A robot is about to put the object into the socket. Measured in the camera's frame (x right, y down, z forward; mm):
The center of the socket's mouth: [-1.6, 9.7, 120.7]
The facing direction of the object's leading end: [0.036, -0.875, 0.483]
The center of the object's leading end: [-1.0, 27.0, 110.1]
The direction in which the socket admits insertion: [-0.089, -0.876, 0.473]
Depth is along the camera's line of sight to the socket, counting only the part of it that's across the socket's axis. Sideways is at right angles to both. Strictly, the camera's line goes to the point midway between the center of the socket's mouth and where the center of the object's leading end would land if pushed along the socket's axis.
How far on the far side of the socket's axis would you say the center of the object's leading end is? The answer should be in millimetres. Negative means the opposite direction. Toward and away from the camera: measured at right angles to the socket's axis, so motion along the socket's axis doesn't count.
-1.1
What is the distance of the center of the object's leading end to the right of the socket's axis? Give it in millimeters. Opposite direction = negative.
-1.1
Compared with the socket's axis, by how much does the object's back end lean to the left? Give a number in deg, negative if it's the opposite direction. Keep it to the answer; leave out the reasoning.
7
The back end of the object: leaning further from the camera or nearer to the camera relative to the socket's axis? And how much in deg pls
nearer, 1 degree
